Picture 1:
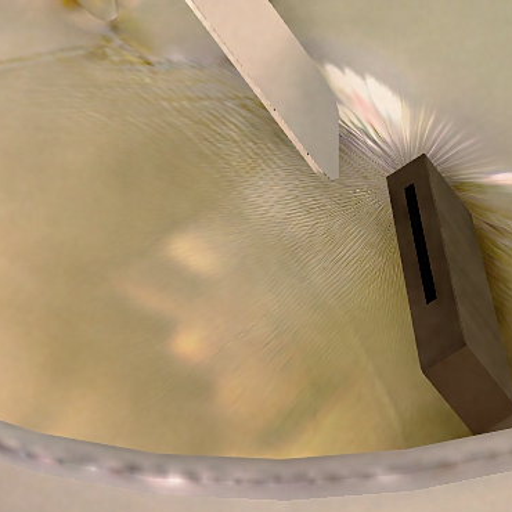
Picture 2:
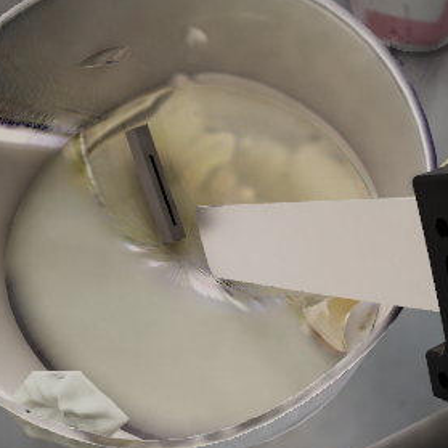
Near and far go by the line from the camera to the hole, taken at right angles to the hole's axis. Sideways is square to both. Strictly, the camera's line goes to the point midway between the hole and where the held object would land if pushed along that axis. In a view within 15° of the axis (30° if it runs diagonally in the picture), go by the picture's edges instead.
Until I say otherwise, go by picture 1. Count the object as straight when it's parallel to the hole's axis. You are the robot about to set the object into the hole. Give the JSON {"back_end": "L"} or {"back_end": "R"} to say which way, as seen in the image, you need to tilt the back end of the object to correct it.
{"back_end": "L"}
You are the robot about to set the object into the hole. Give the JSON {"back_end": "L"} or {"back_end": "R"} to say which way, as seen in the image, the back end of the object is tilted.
{"back_end": "R"}
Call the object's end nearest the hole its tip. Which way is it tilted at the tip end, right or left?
left
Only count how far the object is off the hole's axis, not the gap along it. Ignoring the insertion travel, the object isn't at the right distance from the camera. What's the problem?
It's too far from the camera.
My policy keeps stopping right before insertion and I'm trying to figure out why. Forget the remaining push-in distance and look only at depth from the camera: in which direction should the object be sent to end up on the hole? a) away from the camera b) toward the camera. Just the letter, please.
b
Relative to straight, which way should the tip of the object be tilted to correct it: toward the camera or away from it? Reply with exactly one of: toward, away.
away
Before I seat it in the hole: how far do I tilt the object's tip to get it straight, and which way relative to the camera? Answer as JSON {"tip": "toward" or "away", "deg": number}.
{"tip": "away", "deg": 2}
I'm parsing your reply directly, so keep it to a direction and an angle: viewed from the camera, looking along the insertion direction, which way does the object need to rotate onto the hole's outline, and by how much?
counterclockwise 3°
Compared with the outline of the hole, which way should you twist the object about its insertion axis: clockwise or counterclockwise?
Twist it counterclockwise.
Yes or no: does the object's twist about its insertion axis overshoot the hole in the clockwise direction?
Yes
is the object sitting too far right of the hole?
no
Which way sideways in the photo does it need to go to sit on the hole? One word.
right
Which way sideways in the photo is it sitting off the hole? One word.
left
